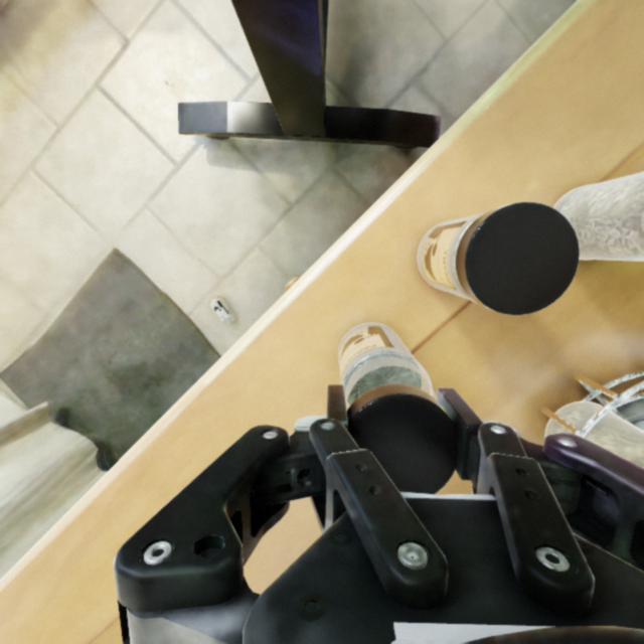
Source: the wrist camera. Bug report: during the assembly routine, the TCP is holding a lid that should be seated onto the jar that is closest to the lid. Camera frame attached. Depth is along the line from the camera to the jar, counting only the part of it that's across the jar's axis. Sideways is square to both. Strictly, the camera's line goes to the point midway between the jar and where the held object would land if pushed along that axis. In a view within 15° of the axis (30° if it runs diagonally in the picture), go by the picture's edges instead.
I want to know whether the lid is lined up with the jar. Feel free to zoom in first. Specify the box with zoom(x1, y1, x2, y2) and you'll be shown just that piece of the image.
zoom(260, 320, 480, 540)
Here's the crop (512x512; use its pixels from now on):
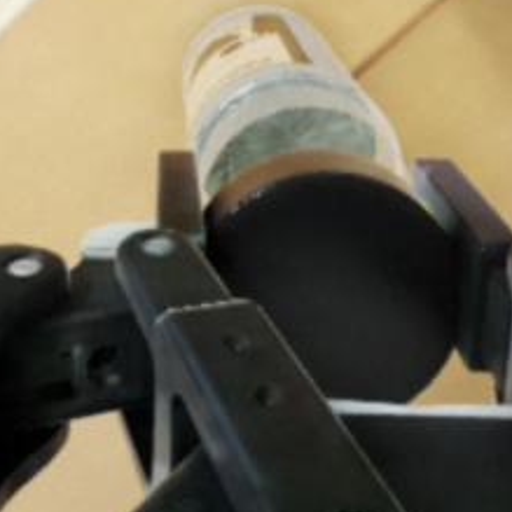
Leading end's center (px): [314, 270]
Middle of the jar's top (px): [295, 178]
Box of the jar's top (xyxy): [188, 75, 403, 277]
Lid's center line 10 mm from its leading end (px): [324, 298]
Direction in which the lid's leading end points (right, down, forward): [0.03, -0.15, 0.99]
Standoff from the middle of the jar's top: 26 mm
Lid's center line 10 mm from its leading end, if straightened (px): [324, 300]
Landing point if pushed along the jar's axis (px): [292, 206]
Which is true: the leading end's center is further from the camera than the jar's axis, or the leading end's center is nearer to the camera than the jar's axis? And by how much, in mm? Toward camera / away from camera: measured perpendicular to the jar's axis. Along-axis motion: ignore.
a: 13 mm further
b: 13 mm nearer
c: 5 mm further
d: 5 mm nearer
c
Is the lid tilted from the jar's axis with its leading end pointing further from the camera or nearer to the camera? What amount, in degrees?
Further, 2 deg
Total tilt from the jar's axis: 2 deg
